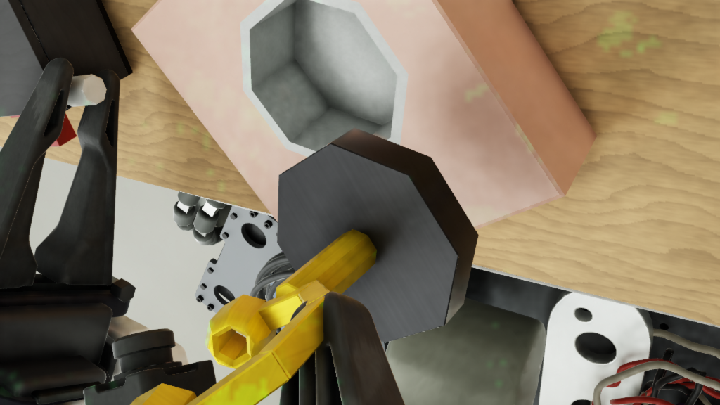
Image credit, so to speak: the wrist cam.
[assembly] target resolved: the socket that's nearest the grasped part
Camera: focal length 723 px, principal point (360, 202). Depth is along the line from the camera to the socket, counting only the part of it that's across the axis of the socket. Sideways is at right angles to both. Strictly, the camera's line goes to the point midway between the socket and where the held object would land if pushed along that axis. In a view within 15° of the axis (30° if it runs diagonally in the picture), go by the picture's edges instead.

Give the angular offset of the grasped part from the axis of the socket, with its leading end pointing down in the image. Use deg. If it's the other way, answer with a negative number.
7
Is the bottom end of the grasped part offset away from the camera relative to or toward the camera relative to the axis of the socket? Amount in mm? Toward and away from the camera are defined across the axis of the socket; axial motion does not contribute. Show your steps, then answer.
Leading end at (382, 228), socket at (319, 83)
Gap along the axis ≈ 40.0 mm
Pushed straight in, it lands at (449, 146)
Its miss has a component of 50.4 px toward the camera
Scale that way ≈ 2.85 px/mm
Offset = 50.4 / 2.85 = 17.7 mm
=> 17.7 mm toward
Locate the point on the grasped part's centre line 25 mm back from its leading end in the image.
(318, 283)
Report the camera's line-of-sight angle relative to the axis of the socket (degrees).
41
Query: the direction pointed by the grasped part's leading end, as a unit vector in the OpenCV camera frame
[0.55, -0.42, 0.72]
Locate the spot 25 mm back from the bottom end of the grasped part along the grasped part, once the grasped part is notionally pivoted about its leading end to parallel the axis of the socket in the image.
(327, 294)
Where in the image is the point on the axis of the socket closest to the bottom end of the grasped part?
(235, 149)
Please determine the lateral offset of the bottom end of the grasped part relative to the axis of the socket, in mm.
41.6
